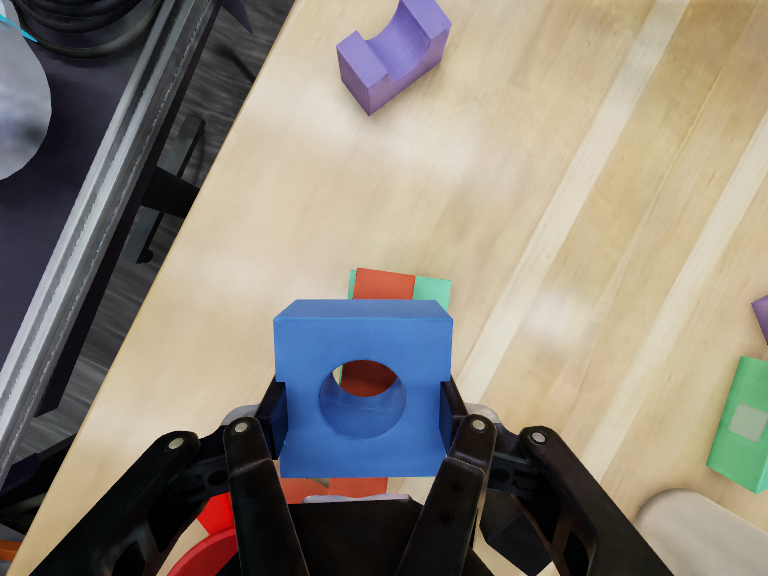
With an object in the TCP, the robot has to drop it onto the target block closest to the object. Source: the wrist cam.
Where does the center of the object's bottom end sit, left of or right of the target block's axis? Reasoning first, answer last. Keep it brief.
Leading end at (366, 365), target block at (369, 391)
Gap along the axis ≈ 19.8 mm
Pushed straight on, it lands at (366, 356)
Its miss has a component of 4.1 px left
Scale that way ≈ 1.62 px/mm
Offset = 4.1 / 1.62 = 2.5 mm
=> left

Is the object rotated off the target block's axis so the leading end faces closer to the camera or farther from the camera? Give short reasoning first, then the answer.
If it were straight, the object would be seen about 16° from end-on
It's seen about 24° from end-on
Its rear end leans 24 - 16 = 8° farther from the camera, so its leading end points closer to the camera
=> closer

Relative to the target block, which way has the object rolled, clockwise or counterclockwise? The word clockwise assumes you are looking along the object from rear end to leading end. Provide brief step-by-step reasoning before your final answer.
Across its leading end, its midline runs from (297, 365) to (433, 365)
Matched to the target block, that would run from (297, 357) to (433, 373)
So it's rolled about 7° counterclockwise
=> counterclockwise

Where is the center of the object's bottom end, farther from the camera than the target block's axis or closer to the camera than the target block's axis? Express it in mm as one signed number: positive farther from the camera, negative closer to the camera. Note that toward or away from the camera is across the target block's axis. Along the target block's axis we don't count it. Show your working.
Leading end at (366, 365), target block at (369, 391)
Gap along the axis ≈ 19.8 mm
Pushed straight on, it lands at (366, 356)
Its miss has a component of 34.7 px closer to the camera
Scale that way ≈ 1.6 px/mm
Offset = 34.7 / 1.6 = 21.7 mm
=> -21.7
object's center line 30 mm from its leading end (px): (364, 393)
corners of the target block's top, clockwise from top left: (354, 266), (416, 275), (384, 511), (324, 505)
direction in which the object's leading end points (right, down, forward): [-0.03, -0.17, 0.98]
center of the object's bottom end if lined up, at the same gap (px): (369, 404)
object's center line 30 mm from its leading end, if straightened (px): (365, 384)
